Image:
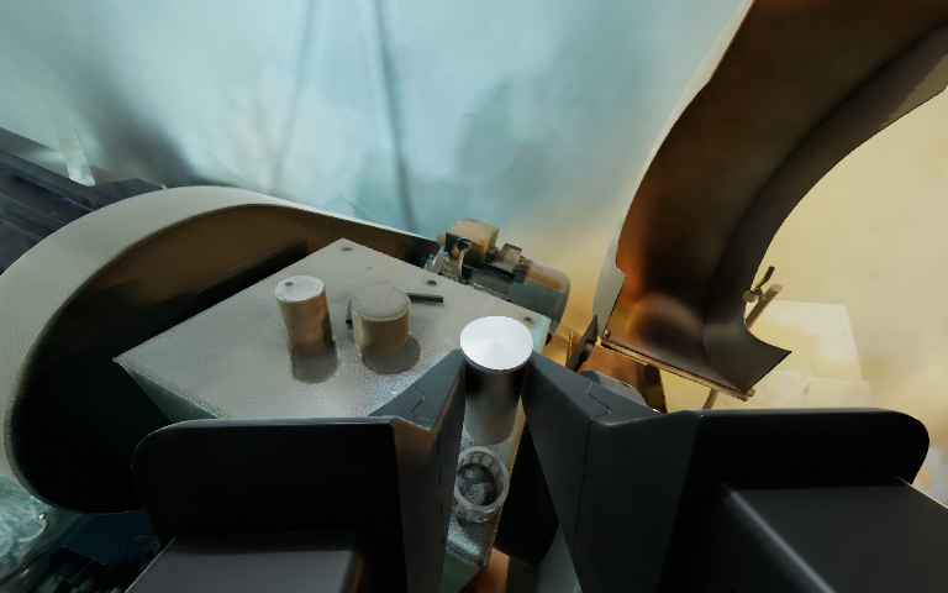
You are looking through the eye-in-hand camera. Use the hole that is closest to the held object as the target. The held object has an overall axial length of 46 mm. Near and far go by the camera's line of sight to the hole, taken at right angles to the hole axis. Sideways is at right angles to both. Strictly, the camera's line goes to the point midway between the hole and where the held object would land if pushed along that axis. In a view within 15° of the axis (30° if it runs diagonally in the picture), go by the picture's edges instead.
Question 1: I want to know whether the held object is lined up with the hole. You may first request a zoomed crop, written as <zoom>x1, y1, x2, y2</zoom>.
<zoom>330, 250, 640, 560</zoom>
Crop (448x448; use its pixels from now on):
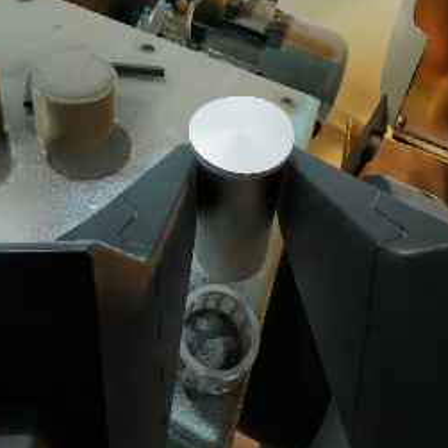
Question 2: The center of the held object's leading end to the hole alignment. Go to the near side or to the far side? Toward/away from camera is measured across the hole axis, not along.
near side
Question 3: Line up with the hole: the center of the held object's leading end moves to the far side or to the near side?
near side
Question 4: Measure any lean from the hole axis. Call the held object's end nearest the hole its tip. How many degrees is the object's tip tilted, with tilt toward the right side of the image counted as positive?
8.9°
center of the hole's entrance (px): (217, 328)
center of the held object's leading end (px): (230, 246)
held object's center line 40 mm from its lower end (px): (239, 148)
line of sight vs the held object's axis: 29.4°
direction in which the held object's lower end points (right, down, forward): [-0.02, 0.79, 0.61]
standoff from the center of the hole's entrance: 22.6 mm
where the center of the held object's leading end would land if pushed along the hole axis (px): (214, 284)
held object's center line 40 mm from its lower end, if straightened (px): (270, 151)
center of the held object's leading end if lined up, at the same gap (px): (235, 292)
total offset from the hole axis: 12.1 mm
